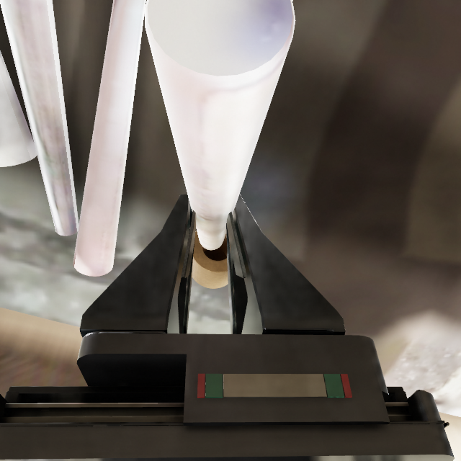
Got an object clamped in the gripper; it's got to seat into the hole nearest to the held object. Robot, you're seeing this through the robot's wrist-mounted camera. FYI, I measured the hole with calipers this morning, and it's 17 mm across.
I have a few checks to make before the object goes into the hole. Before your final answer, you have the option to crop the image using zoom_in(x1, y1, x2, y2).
zoom_in(170, 180, 270, 280)
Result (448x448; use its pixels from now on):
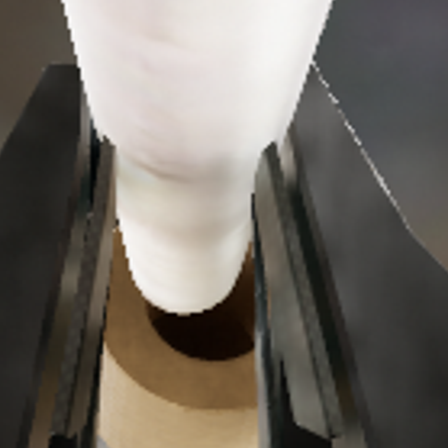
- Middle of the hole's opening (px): (212,296)
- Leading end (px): (185,261)
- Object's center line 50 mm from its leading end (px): (190,146)
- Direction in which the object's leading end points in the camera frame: [-0.05, 0.23, 0.97]
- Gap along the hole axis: 6.6 mm
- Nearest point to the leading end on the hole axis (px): (217,276)
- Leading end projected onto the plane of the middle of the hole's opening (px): (181,281)

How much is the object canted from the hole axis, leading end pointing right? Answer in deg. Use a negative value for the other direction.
2

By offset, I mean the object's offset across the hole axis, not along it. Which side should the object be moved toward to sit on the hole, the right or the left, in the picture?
right

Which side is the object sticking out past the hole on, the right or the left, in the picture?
left

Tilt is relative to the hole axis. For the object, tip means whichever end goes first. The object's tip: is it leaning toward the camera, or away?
away

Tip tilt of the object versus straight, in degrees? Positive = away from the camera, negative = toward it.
+11°
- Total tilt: 11 deg
